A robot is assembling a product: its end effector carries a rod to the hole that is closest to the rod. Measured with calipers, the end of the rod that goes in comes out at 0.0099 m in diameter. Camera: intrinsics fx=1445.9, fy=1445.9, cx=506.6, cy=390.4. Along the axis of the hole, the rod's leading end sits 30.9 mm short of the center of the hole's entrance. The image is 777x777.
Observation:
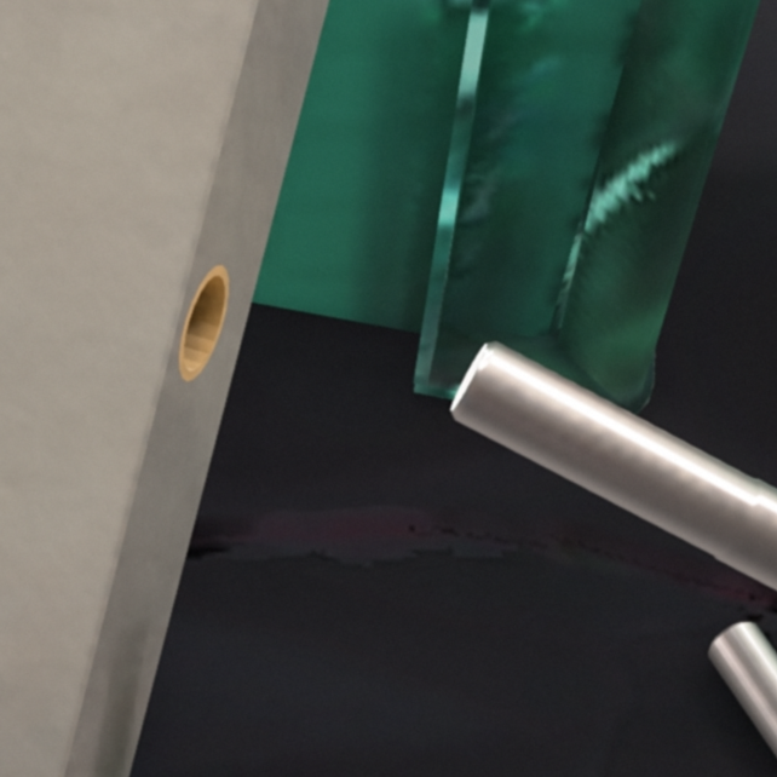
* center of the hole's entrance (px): (204, 323)
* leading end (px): (468, 376)
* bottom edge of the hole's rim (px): (190, 371)
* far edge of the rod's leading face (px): (464, 374)
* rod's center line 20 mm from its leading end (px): (622, 458)
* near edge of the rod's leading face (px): (471, 379)
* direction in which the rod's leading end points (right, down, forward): [-0.88, -0.46, -0.12]
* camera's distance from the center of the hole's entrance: 16.9 cm
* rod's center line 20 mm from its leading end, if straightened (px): (639, 428)
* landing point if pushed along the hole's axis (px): (210, 298)

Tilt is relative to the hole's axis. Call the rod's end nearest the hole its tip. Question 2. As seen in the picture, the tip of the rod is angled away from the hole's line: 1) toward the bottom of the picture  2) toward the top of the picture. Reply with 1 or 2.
2

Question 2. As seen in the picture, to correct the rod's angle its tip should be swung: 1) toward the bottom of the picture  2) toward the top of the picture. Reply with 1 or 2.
1

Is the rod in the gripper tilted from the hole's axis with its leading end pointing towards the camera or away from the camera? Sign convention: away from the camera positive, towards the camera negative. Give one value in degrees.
-12
